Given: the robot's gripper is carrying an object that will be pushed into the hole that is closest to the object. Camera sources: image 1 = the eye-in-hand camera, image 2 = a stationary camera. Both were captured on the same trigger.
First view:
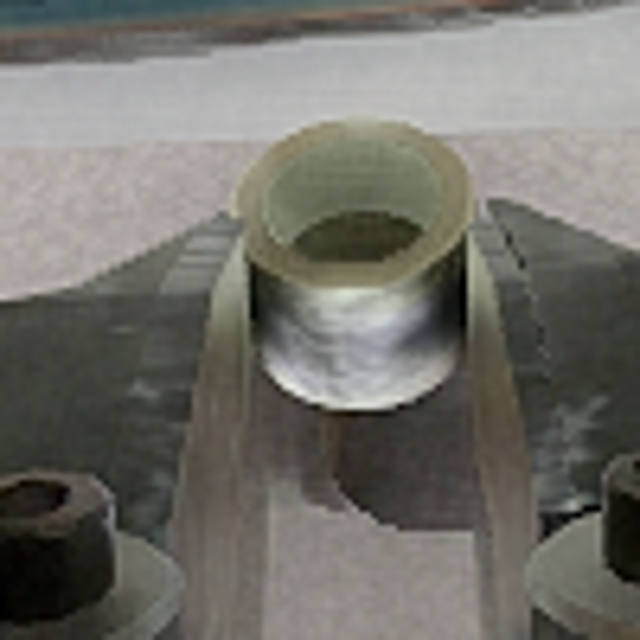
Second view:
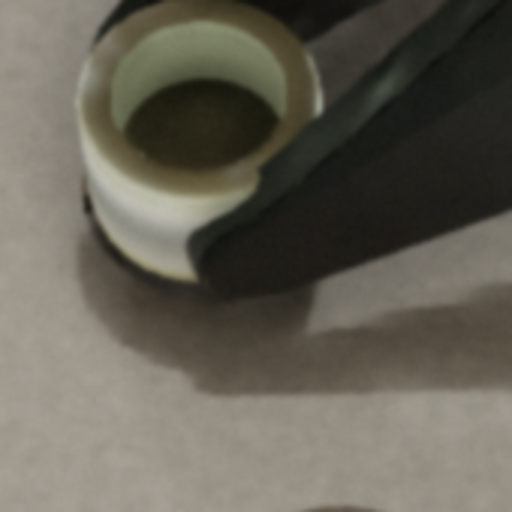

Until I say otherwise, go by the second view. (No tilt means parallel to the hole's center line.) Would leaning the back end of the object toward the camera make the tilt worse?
Yes
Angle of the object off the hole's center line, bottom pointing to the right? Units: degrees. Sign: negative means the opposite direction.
+11
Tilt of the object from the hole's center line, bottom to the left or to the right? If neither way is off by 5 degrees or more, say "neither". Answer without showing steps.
right
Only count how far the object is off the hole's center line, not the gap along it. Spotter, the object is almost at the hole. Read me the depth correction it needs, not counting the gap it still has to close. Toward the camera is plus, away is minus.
-4.5 mm
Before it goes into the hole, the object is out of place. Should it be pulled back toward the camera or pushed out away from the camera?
Pushed out
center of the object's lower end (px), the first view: (366, 333)
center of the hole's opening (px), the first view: (440, 419)
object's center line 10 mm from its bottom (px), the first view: (354, 217)
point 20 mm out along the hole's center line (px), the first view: (406, 244)
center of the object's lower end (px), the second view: (207, 195)
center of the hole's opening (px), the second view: (202, 198)
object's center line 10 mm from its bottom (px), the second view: (199, 109)
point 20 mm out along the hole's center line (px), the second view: (251, 21)
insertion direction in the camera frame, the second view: [-0.22, 0.47, 0.85]
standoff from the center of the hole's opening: 7.1 mm
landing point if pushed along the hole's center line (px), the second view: (190, 255)
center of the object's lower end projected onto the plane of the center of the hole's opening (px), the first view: (379, 391)
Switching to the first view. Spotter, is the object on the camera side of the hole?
No
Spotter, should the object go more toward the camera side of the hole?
Yes
